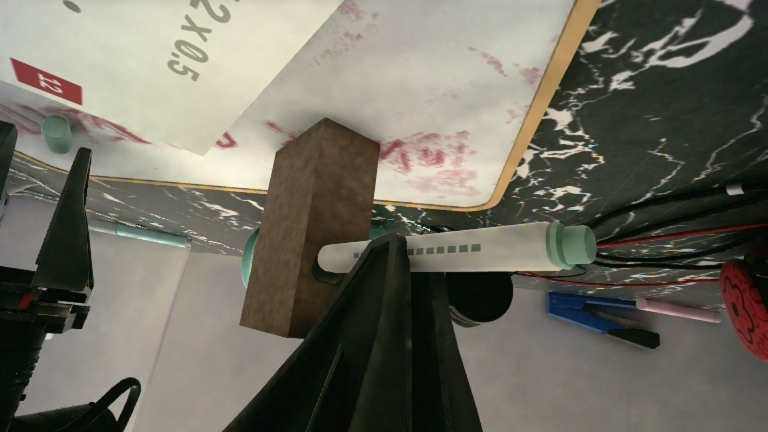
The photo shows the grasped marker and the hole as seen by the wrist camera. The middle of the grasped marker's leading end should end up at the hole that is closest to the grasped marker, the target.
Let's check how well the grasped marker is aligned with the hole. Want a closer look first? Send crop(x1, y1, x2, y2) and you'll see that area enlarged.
crop(280, 220, 380, 320)
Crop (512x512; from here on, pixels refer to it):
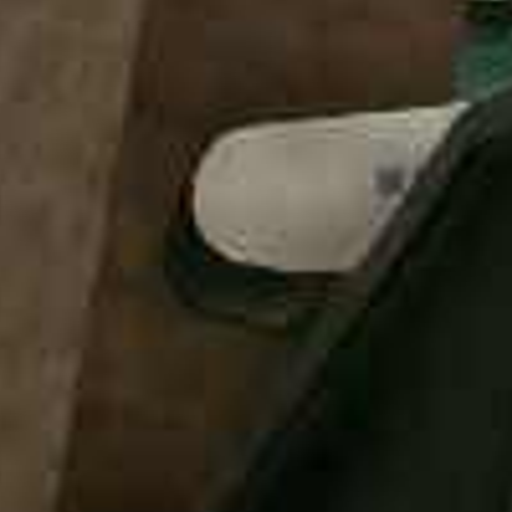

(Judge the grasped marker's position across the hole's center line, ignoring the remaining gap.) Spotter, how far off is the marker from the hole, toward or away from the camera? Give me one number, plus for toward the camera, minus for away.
+2.5 mm

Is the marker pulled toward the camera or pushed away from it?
pulled

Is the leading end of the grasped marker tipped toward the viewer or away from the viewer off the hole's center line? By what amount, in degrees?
4° toward

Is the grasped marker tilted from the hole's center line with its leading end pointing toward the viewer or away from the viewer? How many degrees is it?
4° toward
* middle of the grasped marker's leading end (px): (259, 200)
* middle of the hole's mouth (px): (251, 250)
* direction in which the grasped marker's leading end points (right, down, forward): [-0.69, 0.12, 0.71]
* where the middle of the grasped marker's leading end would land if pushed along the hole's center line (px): (220, 204)
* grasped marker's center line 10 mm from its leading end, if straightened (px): (331, 192)
